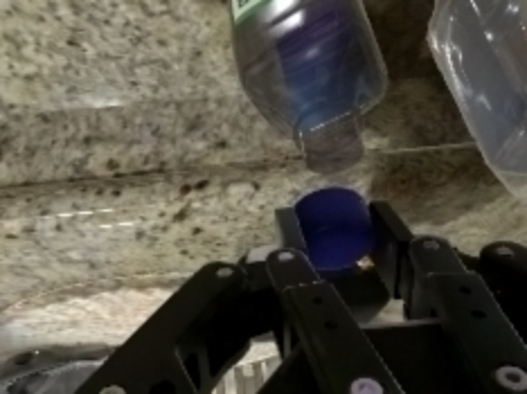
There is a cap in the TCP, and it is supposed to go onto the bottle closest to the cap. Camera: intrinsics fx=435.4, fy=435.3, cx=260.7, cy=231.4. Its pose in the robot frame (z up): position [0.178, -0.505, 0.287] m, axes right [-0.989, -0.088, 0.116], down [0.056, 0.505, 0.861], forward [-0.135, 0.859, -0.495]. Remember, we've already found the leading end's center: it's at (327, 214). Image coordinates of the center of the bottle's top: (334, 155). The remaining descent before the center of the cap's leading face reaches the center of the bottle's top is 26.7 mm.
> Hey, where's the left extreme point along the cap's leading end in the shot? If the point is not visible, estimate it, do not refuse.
(290, 223)
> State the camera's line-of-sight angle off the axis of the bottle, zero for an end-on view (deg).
53 deg
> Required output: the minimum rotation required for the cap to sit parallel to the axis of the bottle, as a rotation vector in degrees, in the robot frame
[-9, -4, 0]
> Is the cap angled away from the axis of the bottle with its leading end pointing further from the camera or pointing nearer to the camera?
further
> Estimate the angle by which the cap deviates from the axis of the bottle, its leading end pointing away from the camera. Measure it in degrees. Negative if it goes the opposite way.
+10
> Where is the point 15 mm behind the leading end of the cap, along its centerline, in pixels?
(334, 243)
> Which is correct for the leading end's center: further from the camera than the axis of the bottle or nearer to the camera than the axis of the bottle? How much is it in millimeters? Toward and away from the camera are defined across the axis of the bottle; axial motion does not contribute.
further, 0.4 mm
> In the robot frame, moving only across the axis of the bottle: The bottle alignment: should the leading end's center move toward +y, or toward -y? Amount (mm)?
-y, 3.3 mm
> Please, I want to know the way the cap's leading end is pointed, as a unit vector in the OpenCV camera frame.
[-0.07, -0.77, 0.63]
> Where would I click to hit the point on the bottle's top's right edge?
(364, 147)
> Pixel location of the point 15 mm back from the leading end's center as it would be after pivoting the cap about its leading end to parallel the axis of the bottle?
(335, 247)
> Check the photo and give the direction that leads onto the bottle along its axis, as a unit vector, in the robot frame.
[0.00, 0.00, -1.00]
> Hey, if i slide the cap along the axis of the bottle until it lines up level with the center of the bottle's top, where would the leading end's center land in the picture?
(315, 161)
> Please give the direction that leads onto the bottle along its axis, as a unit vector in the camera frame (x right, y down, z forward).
[-0.12, -0.86, 0.49]
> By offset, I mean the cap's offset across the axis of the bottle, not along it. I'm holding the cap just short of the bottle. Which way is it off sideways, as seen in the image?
Left.
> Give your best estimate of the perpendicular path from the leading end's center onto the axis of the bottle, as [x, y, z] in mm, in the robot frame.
[-7.4, -3.3, 0.0]
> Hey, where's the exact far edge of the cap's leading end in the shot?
(334, 236)
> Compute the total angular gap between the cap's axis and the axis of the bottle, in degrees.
10 deg
